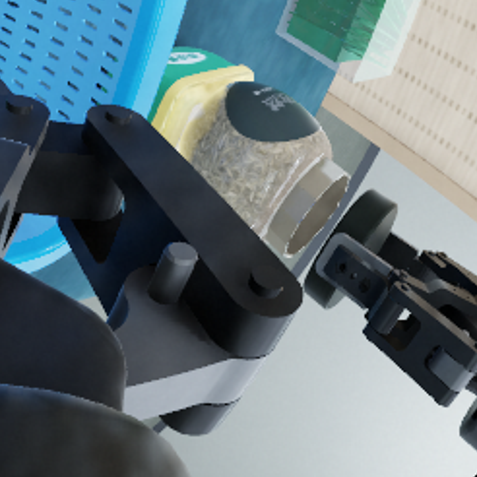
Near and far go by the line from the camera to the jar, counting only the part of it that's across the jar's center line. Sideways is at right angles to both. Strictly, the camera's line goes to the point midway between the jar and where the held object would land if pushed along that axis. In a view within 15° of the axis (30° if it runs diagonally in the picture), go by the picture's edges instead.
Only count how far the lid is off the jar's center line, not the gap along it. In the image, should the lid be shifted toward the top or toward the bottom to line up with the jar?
Toward the top

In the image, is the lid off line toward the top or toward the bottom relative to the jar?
Toward the bottom

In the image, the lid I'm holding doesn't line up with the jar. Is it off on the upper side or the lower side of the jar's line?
lower

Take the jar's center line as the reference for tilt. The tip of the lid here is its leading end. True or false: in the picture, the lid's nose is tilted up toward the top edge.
False

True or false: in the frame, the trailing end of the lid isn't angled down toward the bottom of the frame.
True

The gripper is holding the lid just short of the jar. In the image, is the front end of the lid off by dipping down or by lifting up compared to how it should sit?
down
